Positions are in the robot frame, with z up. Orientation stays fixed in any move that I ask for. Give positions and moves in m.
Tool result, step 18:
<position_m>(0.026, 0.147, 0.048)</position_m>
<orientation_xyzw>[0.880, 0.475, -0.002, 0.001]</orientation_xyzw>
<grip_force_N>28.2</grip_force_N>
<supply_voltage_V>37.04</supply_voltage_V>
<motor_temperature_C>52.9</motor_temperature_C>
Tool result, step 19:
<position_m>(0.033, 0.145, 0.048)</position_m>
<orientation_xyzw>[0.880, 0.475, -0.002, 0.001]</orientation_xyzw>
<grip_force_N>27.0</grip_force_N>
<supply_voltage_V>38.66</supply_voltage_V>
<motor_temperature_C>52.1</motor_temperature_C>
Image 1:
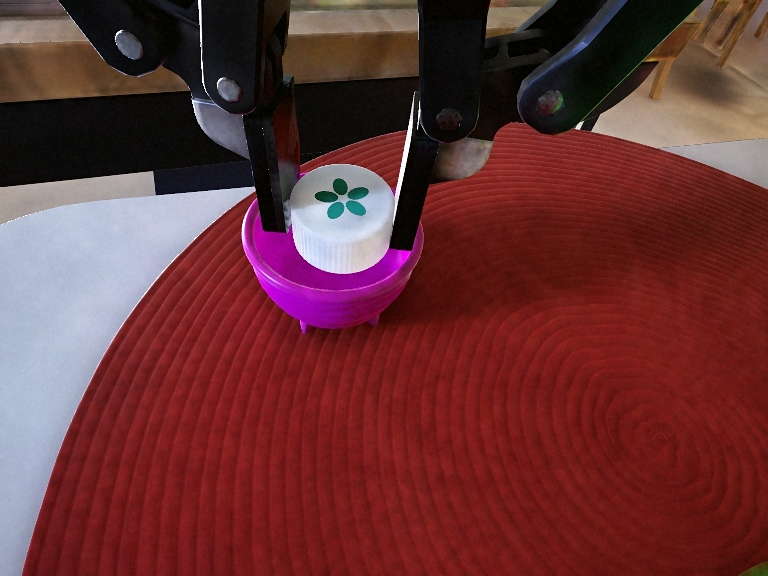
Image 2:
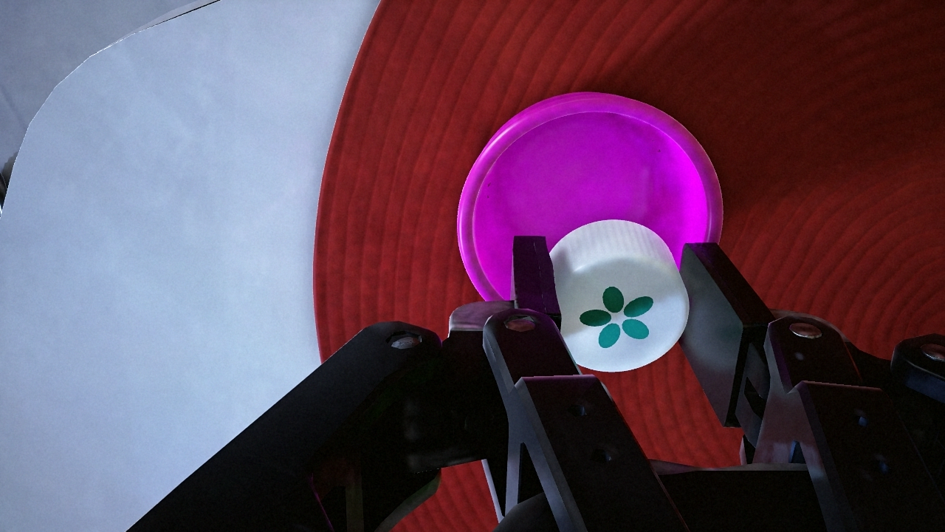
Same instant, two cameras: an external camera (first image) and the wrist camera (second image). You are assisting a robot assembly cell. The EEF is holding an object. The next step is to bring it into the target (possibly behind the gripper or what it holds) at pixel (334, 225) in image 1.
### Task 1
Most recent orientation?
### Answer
[0.880, 0.475, -0.002, 0.001]

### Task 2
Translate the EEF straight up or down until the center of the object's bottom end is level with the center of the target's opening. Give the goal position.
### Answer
(0.033, 0.145, 0.043)

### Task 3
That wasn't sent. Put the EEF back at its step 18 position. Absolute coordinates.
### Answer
(0.026, 0.147, 0.048)
